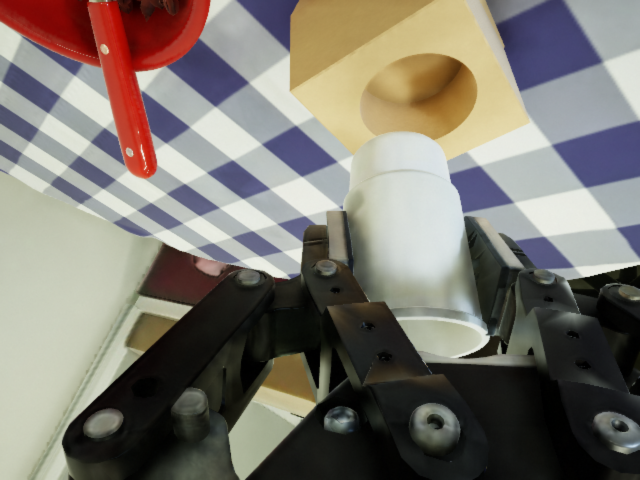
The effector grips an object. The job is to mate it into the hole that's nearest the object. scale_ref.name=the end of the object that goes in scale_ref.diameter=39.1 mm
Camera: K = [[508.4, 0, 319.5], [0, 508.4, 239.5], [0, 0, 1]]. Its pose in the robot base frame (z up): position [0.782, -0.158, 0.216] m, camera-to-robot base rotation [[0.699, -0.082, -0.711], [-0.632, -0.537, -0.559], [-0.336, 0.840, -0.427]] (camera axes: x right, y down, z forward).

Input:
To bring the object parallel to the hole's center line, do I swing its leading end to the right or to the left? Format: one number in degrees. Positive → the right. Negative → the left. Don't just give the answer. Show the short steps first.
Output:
Leading end at (397, 155)
50 mm back along its center line: (405, 283)
If it were straight, that would be at (414, 277)
The difference has a component of 10.5 px to the left
At about 3.29 px/mm, that's 10.5 / 3.29 = 3.2 mm
Its tail end leans asin(3.2 / 50) = 4° that way, so its leading end points to the right
Answer: -4
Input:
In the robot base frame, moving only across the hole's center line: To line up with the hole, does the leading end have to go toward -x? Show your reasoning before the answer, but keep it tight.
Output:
Move to the right ≈ 10.5 mm, along [0.83, -0.41, -0.37]
Move further from the camera ≈ 0.8 mm, along [-0.44, -0.90, 0.02]
x: 10.5 × 0.83 + 0.8 × -0.44 = 8.4 mm
Answer: No
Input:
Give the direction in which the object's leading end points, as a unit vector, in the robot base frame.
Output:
[-0.25, 0.19, -0.95]
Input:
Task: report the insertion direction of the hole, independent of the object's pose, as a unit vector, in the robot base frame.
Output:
[-0.34, 0.15, -0.93]
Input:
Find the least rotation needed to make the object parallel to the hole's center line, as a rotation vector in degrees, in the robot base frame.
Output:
[-2, 5, 2]
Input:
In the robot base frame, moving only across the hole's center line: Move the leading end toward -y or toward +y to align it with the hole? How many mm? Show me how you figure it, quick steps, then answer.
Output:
Move to the right ≈ 10.5 mm, along [0.83, -0.41, -0.37]
Move further from the camera ≈ 0.8 mm, along [-0.44, -0.90, 0.02]
y: 10.5 × -0.41 + 0.8 × -0.9 = -5.0 mm
Answer: 5.0 mm -y
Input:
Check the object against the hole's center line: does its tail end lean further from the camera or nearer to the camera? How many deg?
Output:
4° further
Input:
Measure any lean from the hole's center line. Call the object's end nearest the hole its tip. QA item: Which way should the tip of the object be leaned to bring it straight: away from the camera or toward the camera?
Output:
The tip should be leaned 4° away from the camera.
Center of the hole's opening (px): (417, 103)
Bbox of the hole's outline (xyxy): [359, 53, 477, 144]
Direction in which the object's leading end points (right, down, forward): [0.02, -0.88, 0.48]
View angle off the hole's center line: 43°
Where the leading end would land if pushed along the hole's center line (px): (390, 107)
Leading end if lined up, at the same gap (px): (426, 151)
